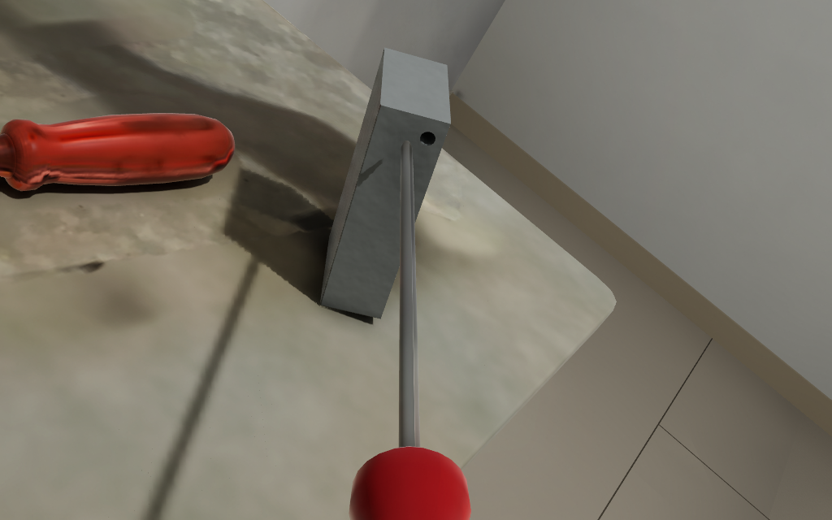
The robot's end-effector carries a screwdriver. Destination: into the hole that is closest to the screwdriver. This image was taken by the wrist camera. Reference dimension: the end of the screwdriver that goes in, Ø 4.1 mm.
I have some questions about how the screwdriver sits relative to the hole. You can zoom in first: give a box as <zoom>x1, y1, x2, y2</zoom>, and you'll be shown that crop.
<zoom>360, 90, 460, 190</zoom>
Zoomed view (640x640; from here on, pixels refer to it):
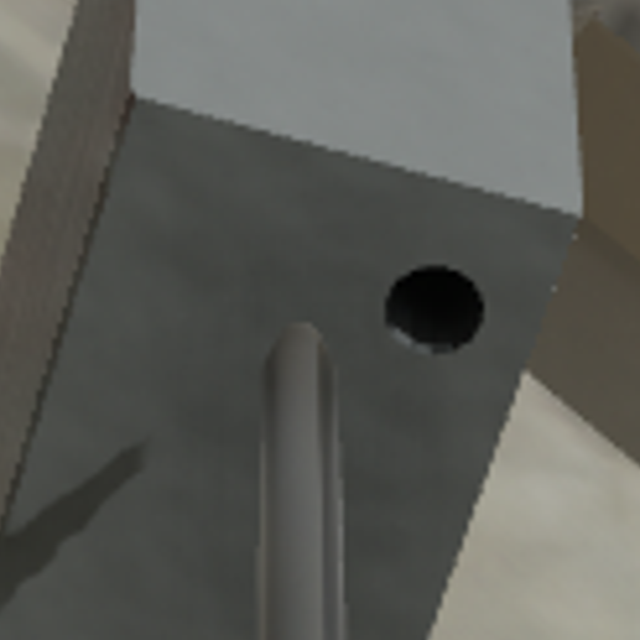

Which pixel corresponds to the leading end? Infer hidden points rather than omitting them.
(298, 330)

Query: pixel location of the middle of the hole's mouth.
(434, 310)

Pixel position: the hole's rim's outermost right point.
(484, 310)

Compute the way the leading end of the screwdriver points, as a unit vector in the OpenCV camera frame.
[-0.01, -0.49, 0.87]

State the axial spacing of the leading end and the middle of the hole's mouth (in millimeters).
3.1

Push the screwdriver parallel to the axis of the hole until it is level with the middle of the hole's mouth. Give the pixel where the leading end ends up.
(299, 303)

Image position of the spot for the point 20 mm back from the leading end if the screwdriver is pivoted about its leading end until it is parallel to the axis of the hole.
(295, 523)

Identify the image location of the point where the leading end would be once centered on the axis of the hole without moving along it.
(434, 338)

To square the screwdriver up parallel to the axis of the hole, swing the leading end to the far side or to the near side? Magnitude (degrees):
7° to the near side

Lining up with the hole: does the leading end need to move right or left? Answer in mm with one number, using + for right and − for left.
7.3

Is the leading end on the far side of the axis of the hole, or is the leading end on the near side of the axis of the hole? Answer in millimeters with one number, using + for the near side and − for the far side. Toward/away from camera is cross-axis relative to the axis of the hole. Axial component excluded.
0.5

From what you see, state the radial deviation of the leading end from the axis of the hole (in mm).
7.3
